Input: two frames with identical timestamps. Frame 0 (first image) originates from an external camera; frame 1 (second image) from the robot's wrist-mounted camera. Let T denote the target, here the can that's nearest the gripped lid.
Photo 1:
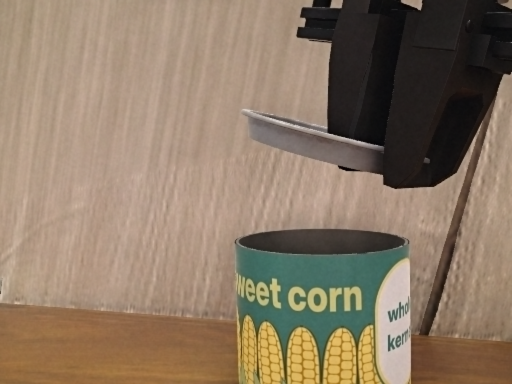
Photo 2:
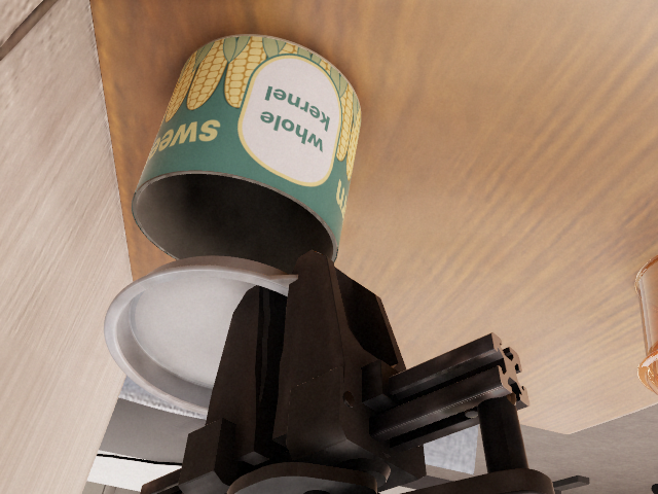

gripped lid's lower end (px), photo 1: [326, 154]
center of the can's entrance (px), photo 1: [320, 240]
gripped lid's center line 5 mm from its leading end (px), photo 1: [330, 141]
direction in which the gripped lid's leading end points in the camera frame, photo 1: [-0.24, 0.96, 0.18]
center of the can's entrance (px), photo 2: [235, 235]
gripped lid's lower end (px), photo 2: [233, 330]
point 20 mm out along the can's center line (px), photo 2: [219, 292]
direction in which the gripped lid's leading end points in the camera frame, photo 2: [0.07, -0.69, 0.72]
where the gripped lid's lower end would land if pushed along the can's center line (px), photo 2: [258, 233]
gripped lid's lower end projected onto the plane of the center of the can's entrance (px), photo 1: [328, 243]
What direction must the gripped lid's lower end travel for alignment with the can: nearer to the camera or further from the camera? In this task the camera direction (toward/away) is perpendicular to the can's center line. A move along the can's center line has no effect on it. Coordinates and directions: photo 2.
further
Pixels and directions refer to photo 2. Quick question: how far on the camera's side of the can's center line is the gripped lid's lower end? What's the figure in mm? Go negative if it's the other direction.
4.8
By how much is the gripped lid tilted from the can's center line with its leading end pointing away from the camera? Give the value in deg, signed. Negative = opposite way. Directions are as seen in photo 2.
16.8
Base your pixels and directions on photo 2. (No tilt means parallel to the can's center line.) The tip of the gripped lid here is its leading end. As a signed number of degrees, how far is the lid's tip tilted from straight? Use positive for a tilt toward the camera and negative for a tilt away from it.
-16.8°
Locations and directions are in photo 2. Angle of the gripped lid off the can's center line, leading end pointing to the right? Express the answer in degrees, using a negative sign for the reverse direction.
-1.1
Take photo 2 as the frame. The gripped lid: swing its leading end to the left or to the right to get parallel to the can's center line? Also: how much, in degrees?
right, 1.1 degrees
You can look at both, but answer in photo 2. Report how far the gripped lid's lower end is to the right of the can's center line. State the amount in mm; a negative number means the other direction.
6.6
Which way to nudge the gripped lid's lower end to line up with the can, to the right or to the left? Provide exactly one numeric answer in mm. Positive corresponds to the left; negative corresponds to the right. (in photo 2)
6.6
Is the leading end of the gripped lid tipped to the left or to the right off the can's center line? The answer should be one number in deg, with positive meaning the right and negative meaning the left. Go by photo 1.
-16.1
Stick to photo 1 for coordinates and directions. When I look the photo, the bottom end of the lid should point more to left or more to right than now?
right
